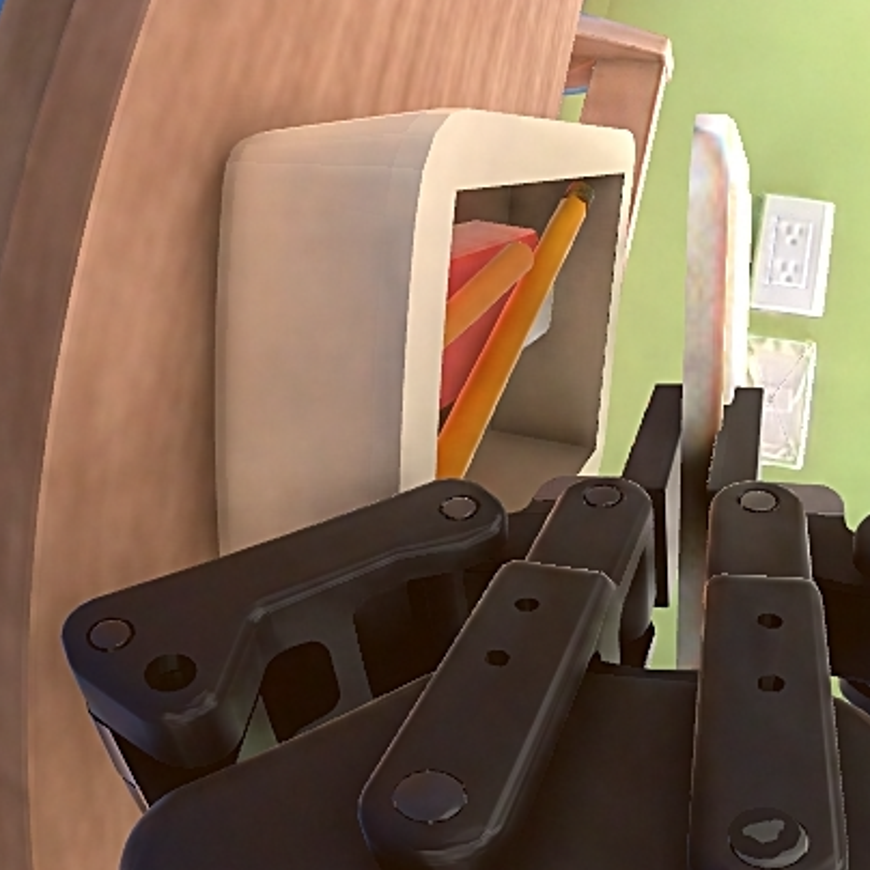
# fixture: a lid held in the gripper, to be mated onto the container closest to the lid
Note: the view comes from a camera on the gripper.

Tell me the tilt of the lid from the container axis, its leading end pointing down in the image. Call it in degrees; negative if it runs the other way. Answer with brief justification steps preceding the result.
Leading end at (711, 385)
10 mm back along its center line: (751, 387)
If it were straight, that would be at (751, 391)
The difference has a component of 3.9 px up in the image
At about 4.01 px/mm, that's 3.9 / 4.01 = 1.0 mm
Its rear end leans asin(1.0 / 10) = 6° that way, so its leading end points down in the image
=> 6
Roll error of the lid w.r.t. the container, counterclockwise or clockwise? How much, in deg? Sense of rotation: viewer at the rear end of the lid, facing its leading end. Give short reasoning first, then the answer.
Across its leading end, its midline runs from (704, 605) to (719, 144)
Matched to the container, that would run from (705, 599) to (718, 143)
So it's rolled about 4° clockwise
=> 4° clockwise
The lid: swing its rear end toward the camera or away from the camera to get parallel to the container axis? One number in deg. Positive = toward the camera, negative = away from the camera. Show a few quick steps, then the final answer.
If it were straight, the lid would be seen about 86° from end-on
It's seen about 87° from end-on
Its rear end leans 87 - 86 = 1° away from the camera, so its leading end points toward the camera
=> 1
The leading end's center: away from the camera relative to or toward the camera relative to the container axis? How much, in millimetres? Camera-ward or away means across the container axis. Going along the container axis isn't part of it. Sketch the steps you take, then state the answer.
Leading end at (711, 385), container at (548, 365)
Gap along the axis ≈ 36.9 mm
Pushed straight on, it lands at (567, 364)
Its miss has a component of 18.1 px away from the camera
Scale that way ≈ 0.93 px/mm
Offset = 18.1 / 0.93 = 19.5 mm
=> 19.5 mm away
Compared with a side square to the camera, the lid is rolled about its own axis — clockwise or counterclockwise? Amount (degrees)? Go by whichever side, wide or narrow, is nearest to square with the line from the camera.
11° counterclockwise
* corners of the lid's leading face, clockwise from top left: (691, 100), (731, 163), (720, 504), (674, 801)
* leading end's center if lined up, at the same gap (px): (705, 389)
